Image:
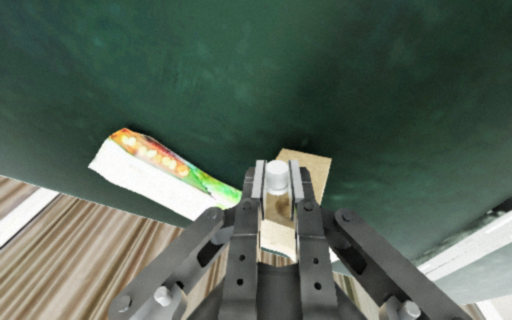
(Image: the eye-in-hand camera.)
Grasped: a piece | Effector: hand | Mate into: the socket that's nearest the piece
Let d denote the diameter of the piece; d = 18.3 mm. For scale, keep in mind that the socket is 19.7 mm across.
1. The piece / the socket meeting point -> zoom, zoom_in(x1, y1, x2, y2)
zoom_in(220, 150, 320, 250)
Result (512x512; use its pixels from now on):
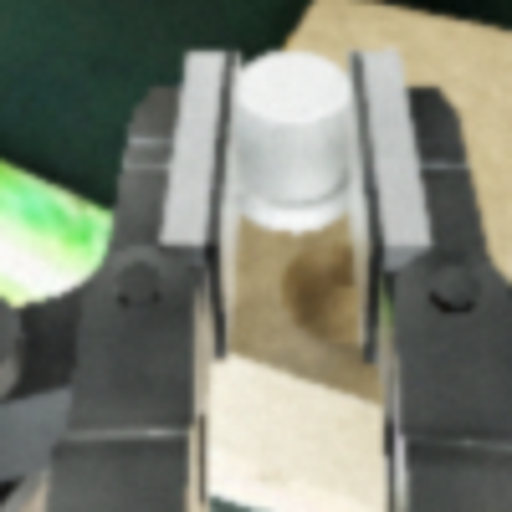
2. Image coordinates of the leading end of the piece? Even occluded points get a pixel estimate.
(290, 185)
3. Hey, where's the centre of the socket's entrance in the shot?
(342, 290)
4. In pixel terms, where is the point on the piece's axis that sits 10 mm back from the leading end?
(291, 133)
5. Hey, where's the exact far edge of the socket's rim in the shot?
(343, 242)
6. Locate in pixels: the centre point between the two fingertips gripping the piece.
(292, 132)
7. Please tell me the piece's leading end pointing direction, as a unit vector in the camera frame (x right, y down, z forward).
[0.05, 0.79, 0.62]
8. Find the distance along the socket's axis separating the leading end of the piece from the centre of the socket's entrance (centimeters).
2.66 cm
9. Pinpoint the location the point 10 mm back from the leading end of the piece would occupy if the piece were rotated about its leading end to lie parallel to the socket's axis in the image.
(291, 134)
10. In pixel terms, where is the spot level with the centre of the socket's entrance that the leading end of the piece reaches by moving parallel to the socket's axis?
(288, 300)
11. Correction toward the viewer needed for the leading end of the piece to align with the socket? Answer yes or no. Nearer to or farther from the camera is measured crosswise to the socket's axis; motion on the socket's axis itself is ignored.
No
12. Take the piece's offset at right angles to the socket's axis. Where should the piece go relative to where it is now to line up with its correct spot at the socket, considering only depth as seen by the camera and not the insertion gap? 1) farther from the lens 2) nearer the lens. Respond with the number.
1
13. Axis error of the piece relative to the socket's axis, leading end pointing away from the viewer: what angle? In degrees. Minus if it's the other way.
-1
